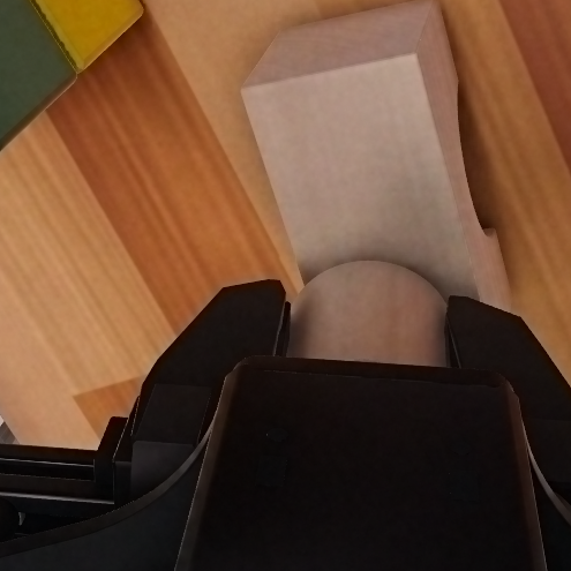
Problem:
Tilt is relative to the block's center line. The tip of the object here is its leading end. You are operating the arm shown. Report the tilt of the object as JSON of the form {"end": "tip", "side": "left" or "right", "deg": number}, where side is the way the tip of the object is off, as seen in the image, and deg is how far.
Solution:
{"end": "tip", "side": "left", "deg": 7}
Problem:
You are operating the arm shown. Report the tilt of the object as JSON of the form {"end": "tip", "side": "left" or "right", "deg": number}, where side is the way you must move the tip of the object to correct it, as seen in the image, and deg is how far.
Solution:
{"end": "tip", "side": "right", "deg": 7}
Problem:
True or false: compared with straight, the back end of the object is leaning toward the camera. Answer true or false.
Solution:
true
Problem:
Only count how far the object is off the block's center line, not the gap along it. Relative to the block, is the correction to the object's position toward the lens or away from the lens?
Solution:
Toward the lens
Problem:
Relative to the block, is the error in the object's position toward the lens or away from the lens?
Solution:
Away from the lens
